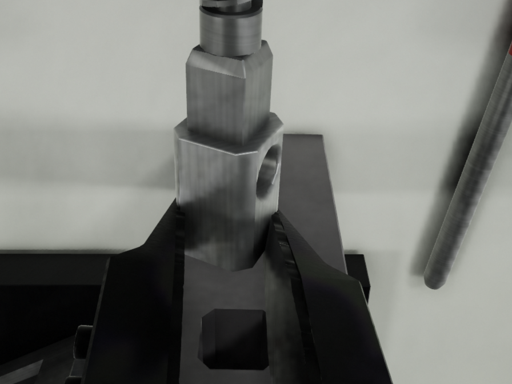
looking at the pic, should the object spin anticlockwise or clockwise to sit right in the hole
anticlockwise
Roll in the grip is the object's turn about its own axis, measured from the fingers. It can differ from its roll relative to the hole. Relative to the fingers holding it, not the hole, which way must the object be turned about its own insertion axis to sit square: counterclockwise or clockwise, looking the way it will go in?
Counterclockwise
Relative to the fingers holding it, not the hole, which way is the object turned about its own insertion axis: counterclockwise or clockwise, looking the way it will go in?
Clockwise
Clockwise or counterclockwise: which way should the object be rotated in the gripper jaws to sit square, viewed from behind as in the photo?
Counterclockwise
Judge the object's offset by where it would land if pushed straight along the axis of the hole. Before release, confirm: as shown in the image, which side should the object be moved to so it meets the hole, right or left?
Right
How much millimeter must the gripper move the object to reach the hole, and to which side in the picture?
2.5 mm to the right
